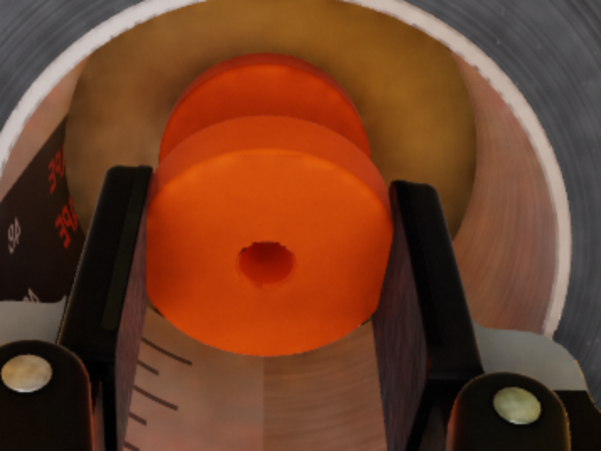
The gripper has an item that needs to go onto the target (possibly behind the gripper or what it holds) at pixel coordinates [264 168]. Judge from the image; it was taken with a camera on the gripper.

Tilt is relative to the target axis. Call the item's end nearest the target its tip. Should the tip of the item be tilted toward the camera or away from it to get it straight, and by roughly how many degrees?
Away from the camera, 14°
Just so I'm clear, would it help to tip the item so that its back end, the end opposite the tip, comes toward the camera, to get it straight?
Yes
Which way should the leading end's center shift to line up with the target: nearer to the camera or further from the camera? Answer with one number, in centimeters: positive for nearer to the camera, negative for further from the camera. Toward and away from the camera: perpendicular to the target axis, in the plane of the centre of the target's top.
0.0
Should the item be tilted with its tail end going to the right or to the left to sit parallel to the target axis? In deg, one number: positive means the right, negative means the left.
0
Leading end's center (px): (266, 221)
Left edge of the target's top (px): (157, 168)
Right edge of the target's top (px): (372, 168)
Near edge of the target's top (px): (264, 63)
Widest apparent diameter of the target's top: 213 px
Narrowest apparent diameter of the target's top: 200 px
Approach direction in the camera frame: [0.03, -0.33, 0.94]
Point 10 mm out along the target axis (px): (264, 190)
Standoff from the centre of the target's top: 2.2 cm
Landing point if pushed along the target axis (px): (266, 169)
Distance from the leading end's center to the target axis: 0.0 cm
